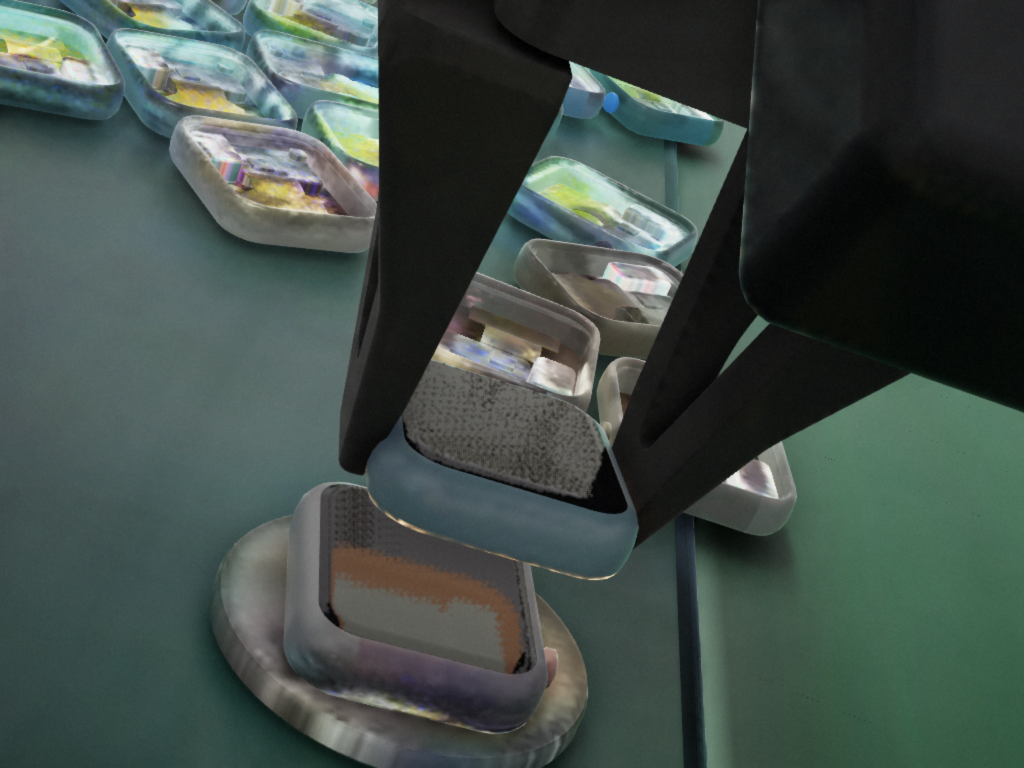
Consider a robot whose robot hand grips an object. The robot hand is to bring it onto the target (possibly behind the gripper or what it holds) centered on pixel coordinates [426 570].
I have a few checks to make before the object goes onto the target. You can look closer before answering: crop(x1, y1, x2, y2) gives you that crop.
crop(150, 228, 690, 768)
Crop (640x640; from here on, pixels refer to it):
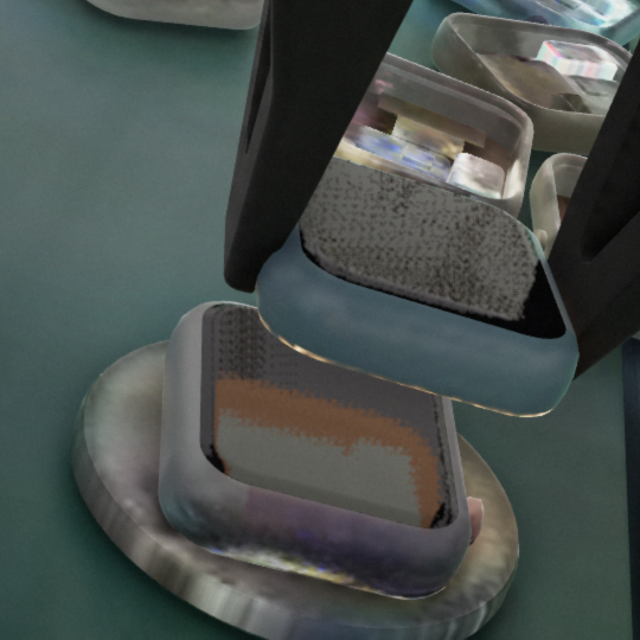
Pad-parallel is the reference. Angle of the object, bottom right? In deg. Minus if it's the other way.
1
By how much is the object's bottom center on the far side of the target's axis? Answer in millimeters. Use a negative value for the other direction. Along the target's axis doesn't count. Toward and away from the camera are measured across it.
2
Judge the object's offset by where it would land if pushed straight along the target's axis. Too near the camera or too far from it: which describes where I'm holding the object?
Too far from it.
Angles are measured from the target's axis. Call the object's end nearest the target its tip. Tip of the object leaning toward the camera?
Yes
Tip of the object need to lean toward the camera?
No
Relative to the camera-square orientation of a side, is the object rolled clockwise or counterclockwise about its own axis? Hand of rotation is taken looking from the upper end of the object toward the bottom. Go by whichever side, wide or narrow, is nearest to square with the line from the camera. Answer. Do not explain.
counterclockwise
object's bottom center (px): [396, 306]
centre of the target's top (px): [328, 406]
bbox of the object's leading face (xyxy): [243, 192, 568, 435]
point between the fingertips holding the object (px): [392, 310]
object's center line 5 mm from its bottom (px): [411, 269]
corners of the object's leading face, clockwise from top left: [243, 192], [512, 273], [568, 435], [255, 345]
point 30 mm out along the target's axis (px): [414, 198]
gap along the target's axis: 15 mm
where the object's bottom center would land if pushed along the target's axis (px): [352, 409]
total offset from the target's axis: 3 mm
